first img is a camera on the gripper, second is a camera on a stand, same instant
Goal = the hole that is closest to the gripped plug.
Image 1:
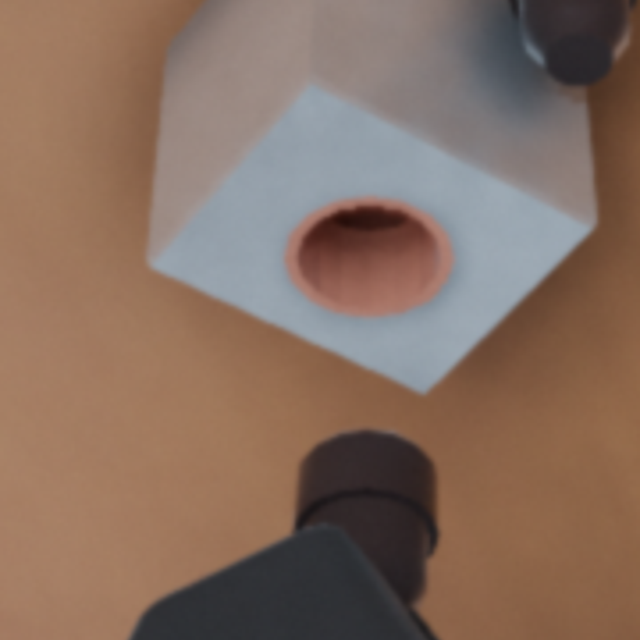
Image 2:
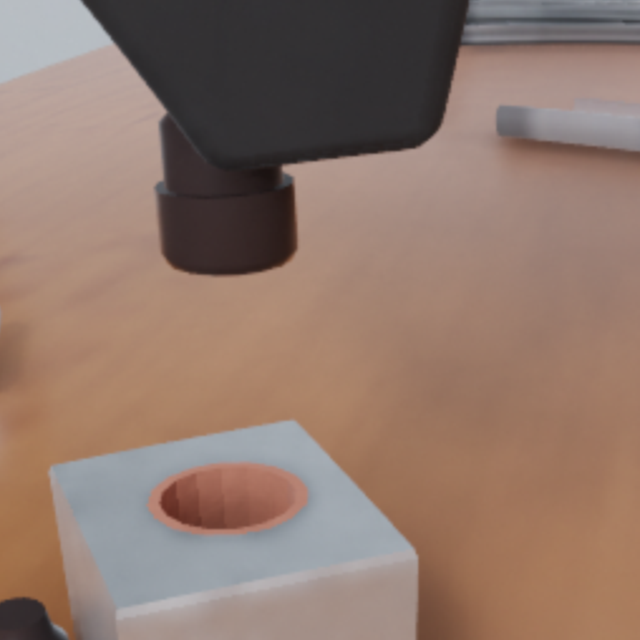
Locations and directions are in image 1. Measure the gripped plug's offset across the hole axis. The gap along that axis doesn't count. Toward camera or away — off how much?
2.6 mm away from the camera.
